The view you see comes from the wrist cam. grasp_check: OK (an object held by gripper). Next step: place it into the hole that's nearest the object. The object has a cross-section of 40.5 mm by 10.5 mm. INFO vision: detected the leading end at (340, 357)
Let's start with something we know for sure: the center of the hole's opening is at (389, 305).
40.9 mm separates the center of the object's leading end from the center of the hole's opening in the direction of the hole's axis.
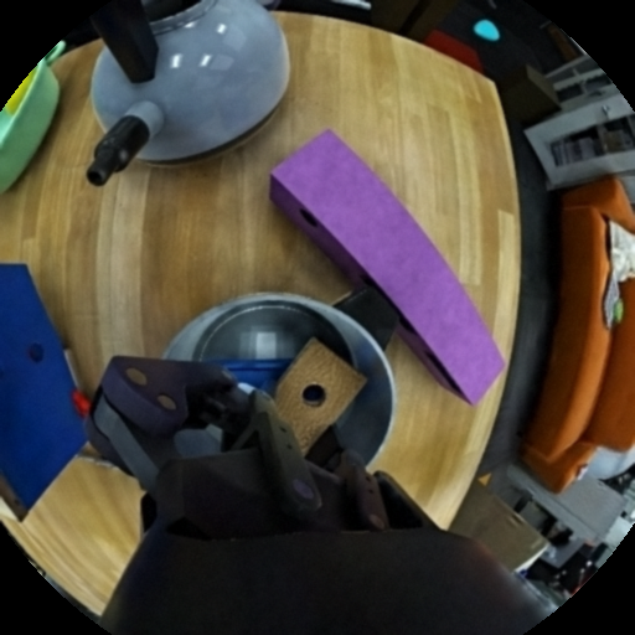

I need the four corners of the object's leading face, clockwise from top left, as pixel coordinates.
(312, 336), (364, 375), (369, 379), (314, 337)
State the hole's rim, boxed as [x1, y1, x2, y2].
[362, 279, 414, 331]
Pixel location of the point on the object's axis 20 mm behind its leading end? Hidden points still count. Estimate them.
(319, 384)
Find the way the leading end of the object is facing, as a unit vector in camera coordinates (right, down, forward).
[0.61, -0.79, 0.06]
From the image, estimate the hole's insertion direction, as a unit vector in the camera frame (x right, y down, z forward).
[0.70, -0.72, 0.03]
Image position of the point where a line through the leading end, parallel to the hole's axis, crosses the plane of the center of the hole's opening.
(388, 307)
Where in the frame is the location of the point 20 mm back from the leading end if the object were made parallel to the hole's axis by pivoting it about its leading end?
(316, 381)
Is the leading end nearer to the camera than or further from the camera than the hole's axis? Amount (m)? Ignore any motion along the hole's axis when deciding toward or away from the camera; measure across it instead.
Can't tell exactly from this view: somewhere between 0.0030 m nearer and 0.0100 m further. A closer look or another angle would help.
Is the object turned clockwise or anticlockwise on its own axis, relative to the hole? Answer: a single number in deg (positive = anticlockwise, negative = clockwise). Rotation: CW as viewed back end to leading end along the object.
+10
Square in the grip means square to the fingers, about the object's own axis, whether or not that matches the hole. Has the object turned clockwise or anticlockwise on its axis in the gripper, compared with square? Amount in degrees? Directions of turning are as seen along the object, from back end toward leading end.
1° anticlockwise
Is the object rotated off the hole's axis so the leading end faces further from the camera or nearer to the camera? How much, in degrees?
1° further
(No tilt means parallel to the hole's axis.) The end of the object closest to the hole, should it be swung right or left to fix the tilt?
It should be swung right.
